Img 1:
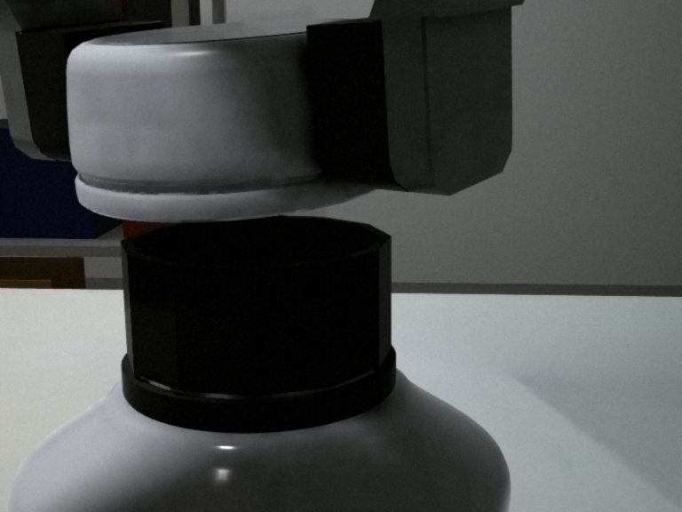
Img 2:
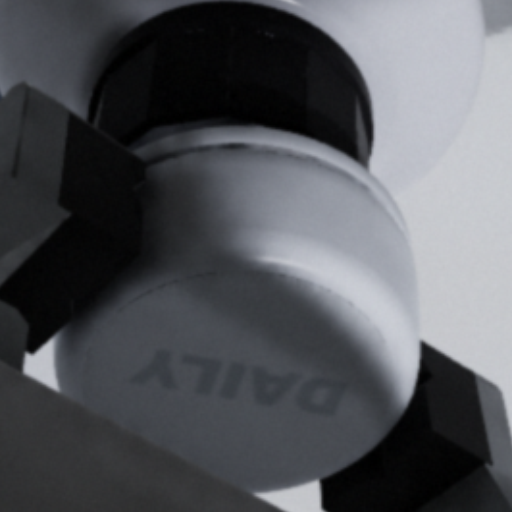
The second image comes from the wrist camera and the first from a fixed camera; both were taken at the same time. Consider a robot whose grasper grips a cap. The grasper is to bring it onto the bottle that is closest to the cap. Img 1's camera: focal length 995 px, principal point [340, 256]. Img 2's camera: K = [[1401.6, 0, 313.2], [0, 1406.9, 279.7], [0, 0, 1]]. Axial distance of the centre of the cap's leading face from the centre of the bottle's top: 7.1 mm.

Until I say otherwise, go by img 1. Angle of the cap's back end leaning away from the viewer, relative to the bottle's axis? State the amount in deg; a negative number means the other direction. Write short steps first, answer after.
Leading end at [240, 182]
10 mm back along its center line: [232, 103]
If it were straight, that would be at [238, 102]
The difference has a component of 0.3 px toward the viewer
At about 0.51 px/mm, that's 0.3 / 0.51 = 0.6 mm
Its back end leans asin(0.6 / 10) = 3° that way, so its leading end points away from the viewer
So: -3
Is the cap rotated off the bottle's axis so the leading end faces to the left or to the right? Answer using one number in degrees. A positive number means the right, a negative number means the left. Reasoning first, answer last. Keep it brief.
Leading end at [240, 182]
10 mm back along its center line: [232, 103]
If it were straight, that would be at [238, 102]
The difference has a component of 5.4 px to the left
At about 8.09 px/mm, that's 5.4 / 8.09 = 0.7 mm
Its back end leans asin(0.7 / 10) = 4° that way, so its leading end points to the right
So: 4
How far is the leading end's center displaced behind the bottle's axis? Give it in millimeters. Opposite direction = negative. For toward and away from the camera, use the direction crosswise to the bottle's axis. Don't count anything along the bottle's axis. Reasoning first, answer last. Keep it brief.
Img 1: leading end at [240, 182], bottle at [256, 238]
Img 2: leading end at [236, 267], bottle at [224, 222]
Let g be the gap along the axis, d the offset away from img 1's camera, and s the offset to the right in img 1
s ≈ -1.8 mm
In img 1 it looks 7.1 mm out along the axis: 0.98 g + 0.19 d = 7.1
In img 2 it looks 5.0 mm out along the axis: 0.69 g + 0.72 d + 0.07 s = 5.0
Solving: g = 7.2 mm, d = 0.2 mm
So: 0.2
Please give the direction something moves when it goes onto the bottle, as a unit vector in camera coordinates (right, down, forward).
[0.01, 0.98, 0.21]
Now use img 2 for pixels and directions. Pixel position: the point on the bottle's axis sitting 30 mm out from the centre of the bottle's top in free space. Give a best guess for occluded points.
[207, 424]
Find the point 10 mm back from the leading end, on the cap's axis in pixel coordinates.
[237, 328]
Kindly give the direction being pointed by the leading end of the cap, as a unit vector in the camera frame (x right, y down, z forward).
[-0.05, -0.67, 0.74]
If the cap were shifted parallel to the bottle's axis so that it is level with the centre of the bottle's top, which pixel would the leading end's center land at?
[239, 224]
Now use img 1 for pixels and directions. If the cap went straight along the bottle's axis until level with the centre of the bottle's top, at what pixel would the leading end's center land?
[242, 237]
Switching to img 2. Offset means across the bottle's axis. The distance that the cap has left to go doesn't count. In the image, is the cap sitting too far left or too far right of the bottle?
Right
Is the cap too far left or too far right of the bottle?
right
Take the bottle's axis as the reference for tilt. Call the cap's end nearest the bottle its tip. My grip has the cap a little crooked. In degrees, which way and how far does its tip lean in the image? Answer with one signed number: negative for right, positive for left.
3°
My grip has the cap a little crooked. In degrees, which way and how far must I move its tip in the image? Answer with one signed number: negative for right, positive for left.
-3°
